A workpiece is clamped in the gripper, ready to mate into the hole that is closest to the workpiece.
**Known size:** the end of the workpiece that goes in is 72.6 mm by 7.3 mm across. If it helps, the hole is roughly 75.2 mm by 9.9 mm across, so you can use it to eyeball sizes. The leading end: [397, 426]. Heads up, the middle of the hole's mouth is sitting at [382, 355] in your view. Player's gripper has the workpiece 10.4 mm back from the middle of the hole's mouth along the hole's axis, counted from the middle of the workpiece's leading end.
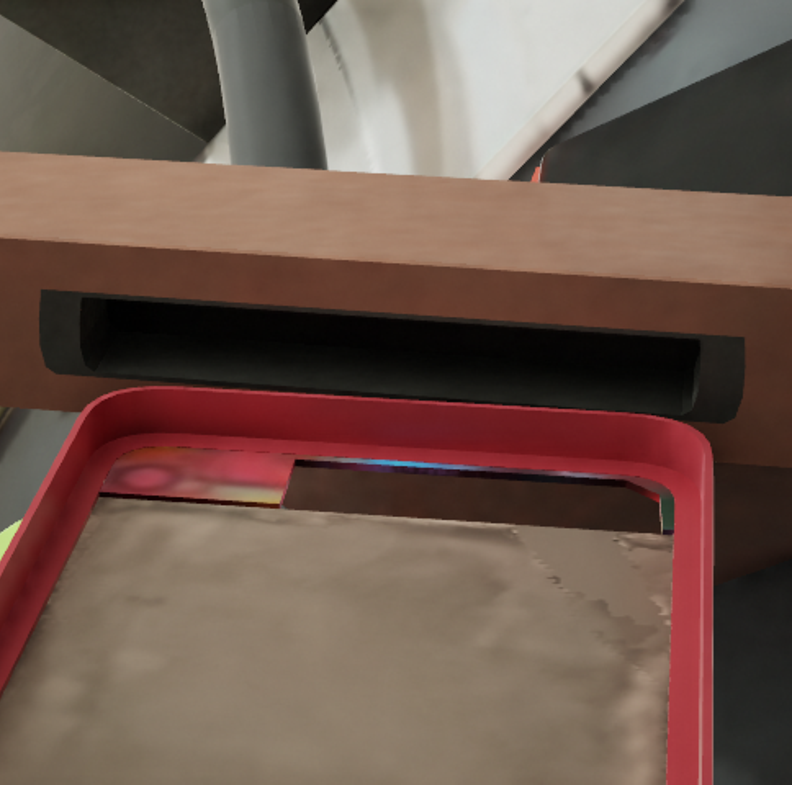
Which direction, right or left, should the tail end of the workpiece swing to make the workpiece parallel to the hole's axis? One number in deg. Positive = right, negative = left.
-1
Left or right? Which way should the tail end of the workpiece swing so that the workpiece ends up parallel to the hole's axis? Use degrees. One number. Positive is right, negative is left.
-1
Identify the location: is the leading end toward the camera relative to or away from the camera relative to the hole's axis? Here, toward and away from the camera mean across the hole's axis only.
Away
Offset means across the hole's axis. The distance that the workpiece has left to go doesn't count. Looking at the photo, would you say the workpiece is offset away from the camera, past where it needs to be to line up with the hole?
Yes
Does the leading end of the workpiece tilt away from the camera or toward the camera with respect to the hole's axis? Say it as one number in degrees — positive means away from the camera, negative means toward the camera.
0
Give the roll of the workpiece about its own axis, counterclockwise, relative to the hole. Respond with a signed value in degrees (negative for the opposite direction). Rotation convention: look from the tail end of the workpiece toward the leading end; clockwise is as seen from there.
1
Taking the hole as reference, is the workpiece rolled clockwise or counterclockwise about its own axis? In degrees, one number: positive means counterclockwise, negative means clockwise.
1
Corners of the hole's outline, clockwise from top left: [78, 296], [702, 339], [696, 416], [80, 370]
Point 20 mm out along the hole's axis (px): [359, 421]
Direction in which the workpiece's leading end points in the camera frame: [0.19, -0.40, 0.90]
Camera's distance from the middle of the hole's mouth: 31.3 cm
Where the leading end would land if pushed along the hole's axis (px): [408, 391]
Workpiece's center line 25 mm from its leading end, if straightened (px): [368, 517]
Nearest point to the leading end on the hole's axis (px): [370, 388]
